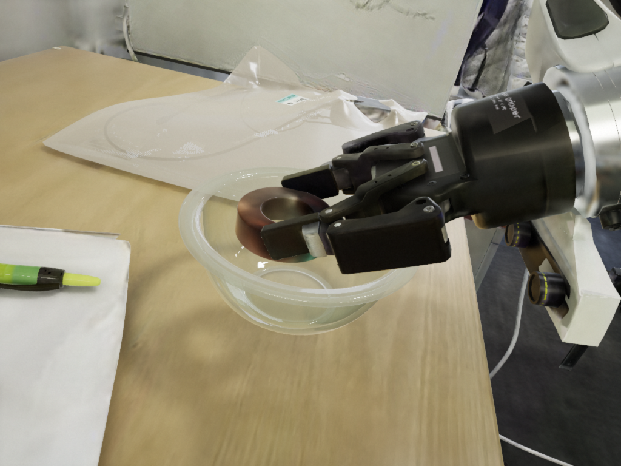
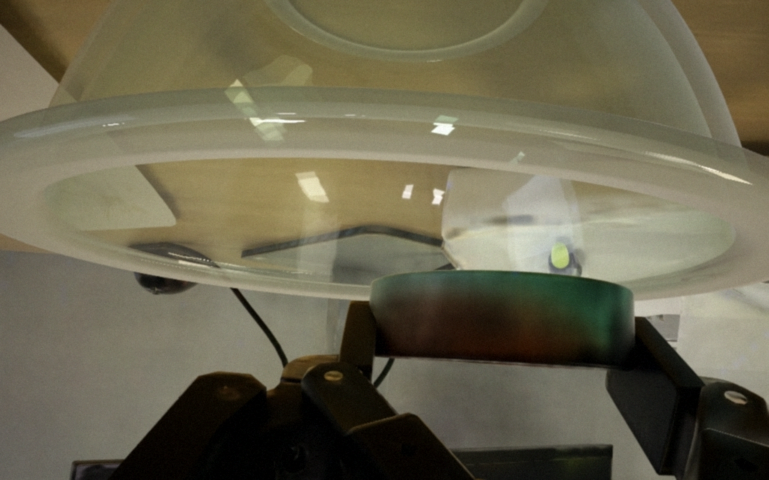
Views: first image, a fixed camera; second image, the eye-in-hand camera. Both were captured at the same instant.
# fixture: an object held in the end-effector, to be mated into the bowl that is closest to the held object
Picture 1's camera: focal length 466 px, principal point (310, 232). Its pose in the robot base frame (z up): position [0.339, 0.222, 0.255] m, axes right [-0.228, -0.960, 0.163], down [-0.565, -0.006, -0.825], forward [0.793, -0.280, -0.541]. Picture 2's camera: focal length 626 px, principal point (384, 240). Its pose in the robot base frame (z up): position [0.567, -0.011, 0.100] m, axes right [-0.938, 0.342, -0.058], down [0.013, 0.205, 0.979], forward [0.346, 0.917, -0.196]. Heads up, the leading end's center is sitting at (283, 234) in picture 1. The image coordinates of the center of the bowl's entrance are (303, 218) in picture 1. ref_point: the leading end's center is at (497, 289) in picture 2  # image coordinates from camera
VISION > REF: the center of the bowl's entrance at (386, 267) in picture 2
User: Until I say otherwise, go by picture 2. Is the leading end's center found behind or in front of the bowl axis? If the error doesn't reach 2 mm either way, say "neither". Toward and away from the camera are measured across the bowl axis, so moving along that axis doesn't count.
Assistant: behind

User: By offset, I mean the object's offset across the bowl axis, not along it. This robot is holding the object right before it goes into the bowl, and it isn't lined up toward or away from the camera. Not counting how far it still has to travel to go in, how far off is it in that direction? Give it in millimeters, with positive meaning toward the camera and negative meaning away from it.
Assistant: -13.4 mm

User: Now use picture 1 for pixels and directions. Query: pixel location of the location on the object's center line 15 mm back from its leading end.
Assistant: (286, 215)

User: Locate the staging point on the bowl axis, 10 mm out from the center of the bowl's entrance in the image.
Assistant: (306, 207)

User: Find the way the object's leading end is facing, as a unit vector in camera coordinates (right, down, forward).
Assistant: [-0.16, 0.83, 0.54]

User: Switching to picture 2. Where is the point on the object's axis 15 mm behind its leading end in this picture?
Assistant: (495, 347)

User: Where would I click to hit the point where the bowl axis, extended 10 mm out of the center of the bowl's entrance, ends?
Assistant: (383, 308)

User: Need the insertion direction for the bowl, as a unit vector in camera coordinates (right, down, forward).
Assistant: [0.06, -0.98, 0.20]

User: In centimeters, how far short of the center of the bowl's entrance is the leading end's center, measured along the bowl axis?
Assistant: 0.23 cm

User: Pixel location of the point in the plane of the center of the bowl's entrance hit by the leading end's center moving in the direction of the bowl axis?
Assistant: (497, 280)

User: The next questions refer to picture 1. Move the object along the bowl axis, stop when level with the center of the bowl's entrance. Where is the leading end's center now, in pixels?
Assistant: (283, 236)

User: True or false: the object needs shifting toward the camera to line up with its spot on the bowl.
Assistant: False
